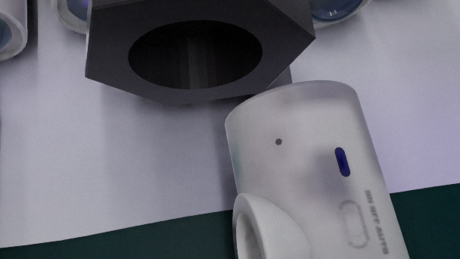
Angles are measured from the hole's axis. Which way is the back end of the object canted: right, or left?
It's canted right.
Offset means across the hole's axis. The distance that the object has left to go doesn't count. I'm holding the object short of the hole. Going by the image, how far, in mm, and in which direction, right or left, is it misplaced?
31 mm, right
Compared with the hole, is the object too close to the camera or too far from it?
Too far
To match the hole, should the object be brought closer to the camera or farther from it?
Closer
